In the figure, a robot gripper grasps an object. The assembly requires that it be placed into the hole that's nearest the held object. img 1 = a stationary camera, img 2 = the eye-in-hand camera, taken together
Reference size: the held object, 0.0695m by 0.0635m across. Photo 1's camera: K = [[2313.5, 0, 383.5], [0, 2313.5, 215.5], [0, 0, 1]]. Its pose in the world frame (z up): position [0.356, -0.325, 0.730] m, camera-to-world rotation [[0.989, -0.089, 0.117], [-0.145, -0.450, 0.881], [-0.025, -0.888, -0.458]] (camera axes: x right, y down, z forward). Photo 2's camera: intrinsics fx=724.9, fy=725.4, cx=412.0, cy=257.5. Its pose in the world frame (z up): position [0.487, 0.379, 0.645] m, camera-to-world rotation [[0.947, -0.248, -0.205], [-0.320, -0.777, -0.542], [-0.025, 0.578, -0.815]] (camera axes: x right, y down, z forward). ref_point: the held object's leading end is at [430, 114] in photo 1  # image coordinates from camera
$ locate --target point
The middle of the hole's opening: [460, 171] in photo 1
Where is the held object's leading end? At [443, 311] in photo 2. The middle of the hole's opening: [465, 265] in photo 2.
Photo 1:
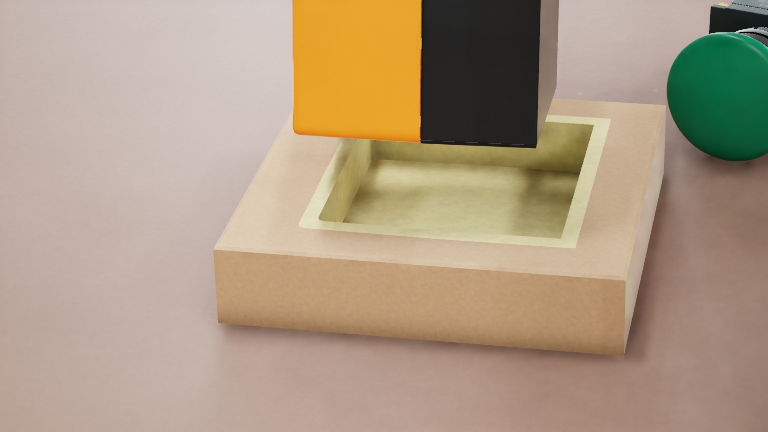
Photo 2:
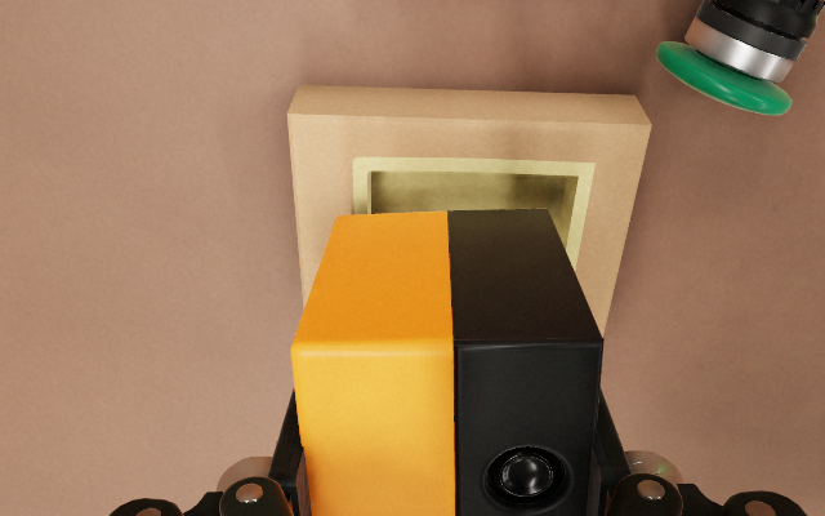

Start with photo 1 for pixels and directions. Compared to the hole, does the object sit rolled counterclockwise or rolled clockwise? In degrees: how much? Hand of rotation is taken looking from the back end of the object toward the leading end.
Counterclockwise, 3 deg
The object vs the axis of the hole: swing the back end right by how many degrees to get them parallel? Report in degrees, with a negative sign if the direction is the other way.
-2
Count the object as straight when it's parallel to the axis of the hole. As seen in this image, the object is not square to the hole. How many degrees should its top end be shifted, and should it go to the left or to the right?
2 degrees, to the left
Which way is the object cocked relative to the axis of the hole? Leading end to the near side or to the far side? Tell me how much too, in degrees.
Near side, 11 deg
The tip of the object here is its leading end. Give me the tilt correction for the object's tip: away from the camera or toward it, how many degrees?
Away from the camera, 11°
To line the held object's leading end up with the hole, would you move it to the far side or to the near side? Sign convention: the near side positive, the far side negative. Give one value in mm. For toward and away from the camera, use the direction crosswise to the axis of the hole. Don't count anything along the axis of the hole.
-3.1
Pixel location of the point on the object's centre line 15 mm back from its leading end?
[431, 59]
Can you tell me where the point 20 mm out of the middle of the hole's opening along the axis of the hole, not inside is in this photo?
[459, 105]
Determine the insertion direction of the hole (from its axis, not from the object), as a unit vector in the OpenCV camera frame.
[0.03, 0.89, 0.46]
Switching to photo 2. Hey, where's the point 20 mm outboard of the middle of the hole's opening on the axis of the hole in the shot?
[467, 303]
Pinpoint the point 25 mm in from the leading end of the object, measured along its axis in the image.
[444, 352]
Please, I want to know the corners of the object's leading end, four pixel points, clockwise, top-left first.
[336, 211], [548, 207], [539, 400], [351, 402]
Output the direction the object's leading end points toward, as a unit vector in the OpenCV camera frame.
[0.03, -0.40, 0.91]
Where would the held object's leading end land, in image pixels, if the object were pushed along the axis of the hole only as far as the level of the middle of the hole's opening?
[443, 275]
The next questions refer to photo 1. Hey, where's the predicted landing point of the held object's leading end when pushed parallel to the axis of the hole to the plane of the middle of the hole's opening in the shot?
[431, 176]
